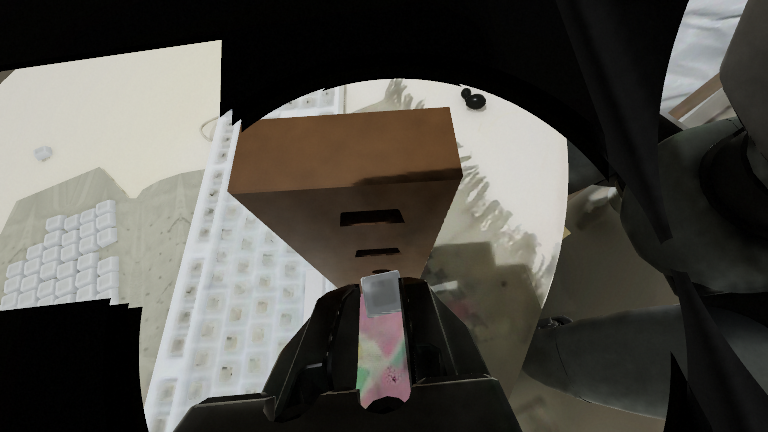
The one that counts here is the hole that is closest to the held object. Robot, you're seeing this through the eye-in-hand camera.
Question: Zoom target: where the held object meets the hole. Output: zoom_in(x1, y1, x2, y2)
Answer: zoom_in(310, 240, 430, 360)
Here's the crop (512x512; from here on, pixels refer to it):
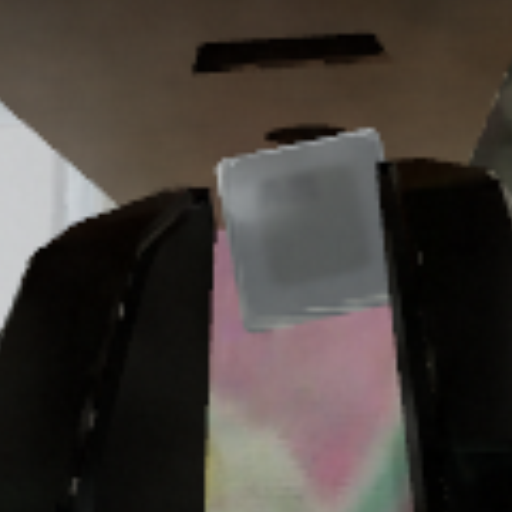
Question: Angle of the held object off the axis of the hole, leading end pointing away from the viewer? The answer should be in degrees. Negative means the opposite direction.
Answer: -3
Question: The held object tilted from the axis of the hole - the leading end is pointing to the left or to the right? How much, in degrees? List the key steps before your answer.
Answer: Leading end at (294, 139)
10 mm back along its center line: (316, 247)
If it were straight, that would be at (299, 248)
The difference has a component of 16.3 px to the right
At about 10.9 px/mm, that's 16.3 / 10.9 = 1.5 mm
Its back end leans asin(1.5 / 10) = 9° that way, so its leading end points to the left
=> Left, 9°
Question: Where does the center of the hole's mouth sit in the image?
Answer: (289, 53)
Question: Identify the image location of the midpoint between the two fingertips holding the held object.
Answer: (307, 196)
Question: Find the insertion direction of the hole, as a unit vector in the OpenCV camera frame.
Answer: [-0.05, -0.91, 0.41]
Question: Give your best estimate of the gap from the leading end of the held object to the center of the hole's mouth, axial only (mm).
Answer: 8.3 mm
